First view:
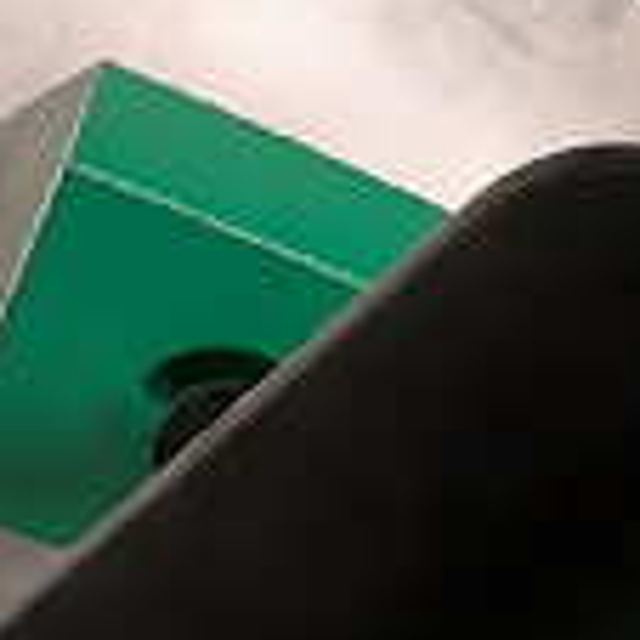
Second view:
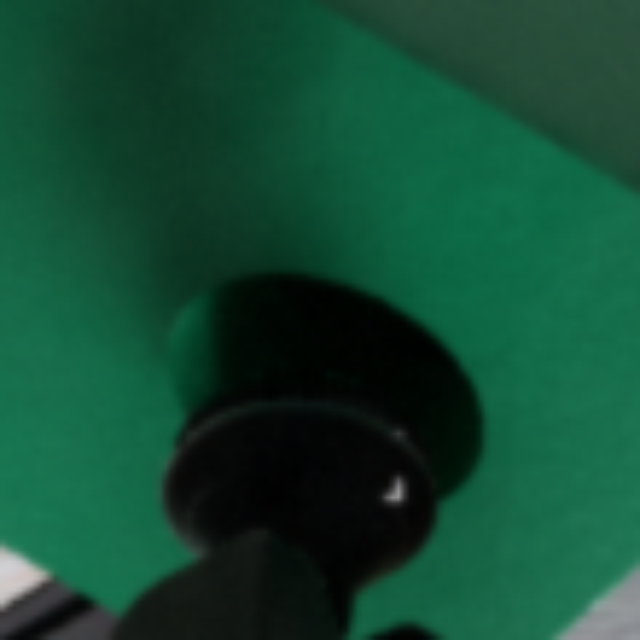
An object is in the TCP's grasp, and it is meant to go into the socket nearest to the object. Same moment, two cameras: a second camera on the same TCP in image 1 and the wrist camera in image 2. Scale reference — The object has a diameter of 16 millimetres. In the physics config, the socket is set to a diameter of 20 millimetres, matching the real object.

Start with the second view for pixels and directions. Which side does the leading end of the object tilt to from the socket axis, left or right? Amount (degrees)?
Left, 16°

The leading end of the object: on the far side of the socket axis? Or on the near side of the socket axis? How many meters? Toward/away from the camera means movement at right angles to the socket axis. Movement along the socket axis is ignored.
0.000 m

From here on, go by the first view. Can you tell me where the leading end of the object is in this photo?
[224, 440]

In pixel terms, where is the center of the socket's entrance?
[222, 419]

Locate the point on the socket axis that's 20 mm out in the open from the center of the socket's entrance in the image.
[212, 557]

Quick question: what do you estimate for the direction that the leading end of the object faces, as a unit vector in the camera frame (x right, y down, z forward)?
[-0.01, -0.41, 0.91]

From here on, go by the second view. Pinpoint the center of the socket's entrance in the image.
[322, 402]

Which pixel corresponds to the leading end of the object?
[304, 445]

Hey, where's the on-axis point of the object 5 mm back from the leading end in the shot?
[298, 514]

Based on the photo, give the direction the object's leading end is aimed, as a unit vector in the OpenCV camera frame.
[0.07, -0.65, 0.76]

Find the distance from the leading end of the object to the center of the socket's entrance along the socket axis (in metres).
0.003 m

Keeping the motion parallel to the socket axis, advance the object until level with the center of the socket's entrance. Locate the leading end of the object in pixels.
[322, 406]

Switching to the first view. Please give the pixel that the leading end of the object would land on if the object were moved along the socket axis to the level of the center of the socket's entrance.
[226, 420]

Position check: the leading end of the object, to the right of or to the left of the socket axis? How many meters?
0.000 m
